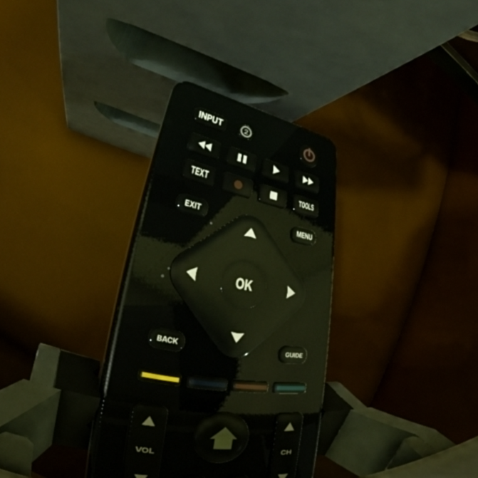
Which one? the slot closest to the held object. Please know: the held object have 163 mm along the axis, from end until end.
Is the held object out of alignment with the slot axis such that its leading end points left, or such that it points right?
Left
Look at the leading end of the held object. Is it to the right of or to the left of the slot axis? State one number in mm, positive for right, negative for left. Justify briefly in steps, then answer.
Leading end at (249, 124), slot at (191, 69)
Gap along the axis ≈ 7.8 mm
Pushed straight in, it lands at (254, 102)
Its miss has a component of 69.4 px right
Scale that way ≈ 3.24 px/mm
Offset = 69.4 / 3.24 = 21.4 mm
Answer: 21.4
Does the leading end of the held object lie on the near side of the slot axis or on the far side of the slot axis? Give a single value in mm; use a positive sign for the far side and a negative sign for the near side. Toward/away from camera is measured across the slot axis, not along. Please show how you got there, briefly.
Leading end at (249, 124), slot at (191, 69)
Gap along the axis ≈ 7.8 mm
Pushed straight in, it lands at (254, 102)
Its miss has a component of 14.8 px to the far side
Scale that way ≈ 1.42 px/mm
Offset = 14.8 / 1.42 = 10.4 mm
Answer: 10.4
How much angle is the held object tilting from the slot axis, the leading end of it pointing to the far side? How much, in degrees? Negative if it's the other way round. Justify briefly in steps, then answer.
If it were straight, the held object would be seen about 69° from end-on
It's seen about 57° from end-on
Its back end leans 69 - 57 = 12° to the near side, so its leading end points to the far side
Answer: 12
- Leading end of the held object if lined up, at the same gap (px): (184, 92)
